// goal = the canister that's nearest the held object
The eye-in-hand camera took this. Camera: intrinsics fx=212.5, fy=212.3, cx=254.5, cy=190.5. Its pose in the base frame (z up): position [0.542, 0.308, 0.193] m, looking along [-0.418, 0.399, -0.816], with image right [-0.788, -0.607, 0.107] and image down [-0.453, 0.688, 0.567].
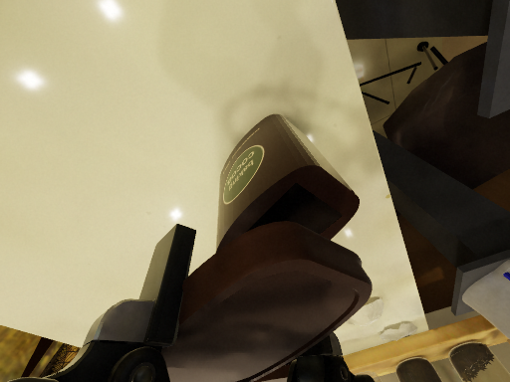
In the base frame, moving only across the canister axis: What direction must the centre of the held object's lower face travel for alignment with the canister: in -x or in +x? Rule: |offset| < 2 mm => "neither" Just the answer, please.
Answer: -x
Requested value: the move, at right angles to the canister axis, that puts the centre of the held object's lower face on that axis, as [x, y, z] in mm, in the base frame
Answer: [-24.1, -13.6, 0.0]
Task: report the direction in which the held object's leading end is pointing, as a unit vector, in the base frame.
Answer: [0.08, 0.07, -0.99]
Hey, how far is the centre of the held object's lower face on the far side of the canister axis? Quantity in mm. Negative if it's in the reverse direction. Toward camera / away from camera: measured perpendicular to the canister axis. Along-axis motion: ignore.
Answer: -8.0
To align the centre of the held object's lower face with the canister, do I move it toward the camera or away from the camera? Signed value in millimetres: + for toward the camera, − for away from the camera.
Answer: -8.0
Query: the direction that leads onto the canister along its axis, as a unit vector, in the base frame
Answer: [0.00, 0.00, -1.00]
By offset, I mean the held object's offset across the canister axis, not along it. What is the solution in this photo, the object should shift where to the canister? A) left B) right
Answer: B
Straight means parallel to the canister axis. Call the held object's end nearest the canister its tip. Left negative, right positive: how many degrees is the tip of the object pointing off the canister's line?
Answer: -6°
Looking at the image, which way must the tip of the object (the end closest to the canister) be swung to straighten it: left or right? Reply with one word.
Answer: right
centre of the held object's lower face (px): (246,311)
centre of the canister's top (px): (284,233)
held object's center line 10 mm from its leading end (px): (250,337)
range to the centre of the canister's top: 13.8 cm
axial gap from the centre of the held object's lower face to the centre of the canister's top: 47.4 mm
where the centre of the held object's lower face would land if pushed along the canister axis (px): (240,232)
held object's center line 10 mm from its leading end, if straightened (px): (248,338)
